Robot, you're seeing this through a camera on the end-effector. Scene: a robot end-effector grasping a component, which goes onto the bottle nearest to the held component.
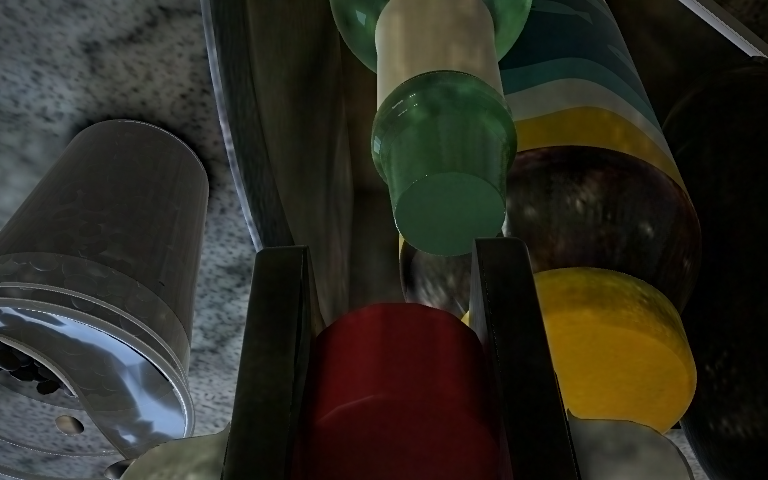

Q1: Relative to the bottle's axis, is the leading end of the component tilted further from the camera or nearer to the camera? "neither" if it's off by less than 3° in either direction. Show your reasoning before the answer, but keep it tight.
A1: If it were straight, the component would be seen about 51° from end-on
It's seen about 47° from end-on
Its rear end leans 51 - 47 = 4° nearer to the camera, so its leading end points further from the camera
=> Further
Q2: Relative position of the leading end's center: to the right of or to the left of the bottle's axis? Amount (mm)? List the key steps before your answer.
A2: Leading end at (396, 370), bottle at (449, 216)
Gap along the axis ≈ 32.9 mm
Pushed straight on, it lands at (397, 204)
Its miss has a component of 52.2 px to the left
Scale that way ≈ 6.38 px/mm
Offset = 52.2 / 6.38 = 8.2 mm
=> Left, 8.2 mm
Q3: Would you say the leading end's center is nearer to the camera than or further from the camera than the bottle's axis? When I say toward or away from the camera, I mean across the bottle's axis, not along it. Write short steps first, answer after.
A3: Leading end at (396, 370), bottle at (449, 216)
Gap along the axis ≈ 32.9 mm
Pushed straight on, it lands at (397, 204)
Its miss has a component of 13.2 px nearer to the camera
Scale that way ≈ 4.91 px/mm
Offset = 13.2 / 4.91 = 2.7 mm
=> Nearer
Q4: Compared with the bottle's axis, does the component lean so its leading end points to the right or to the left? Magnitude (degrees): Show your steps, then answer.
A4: Leading end at (396, 370)
10 mm back along its center line: (398, 433)
If it were straight, that would be at (396, 437)
The difference has a component of 2.1 px to the right
At about 8.62 px/mm, that's 2.1 / 8.62 = 0.2 mm
Its rear end leans asin(0.2 / 10) = 1° that way, so its leading end points to the left
=> Left, 1°
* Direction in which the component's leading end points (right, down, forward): [-0.01, -0.61, 0.80]
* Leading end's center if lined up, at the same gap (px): (462, 381)
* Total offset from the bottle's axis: 8.6 mm
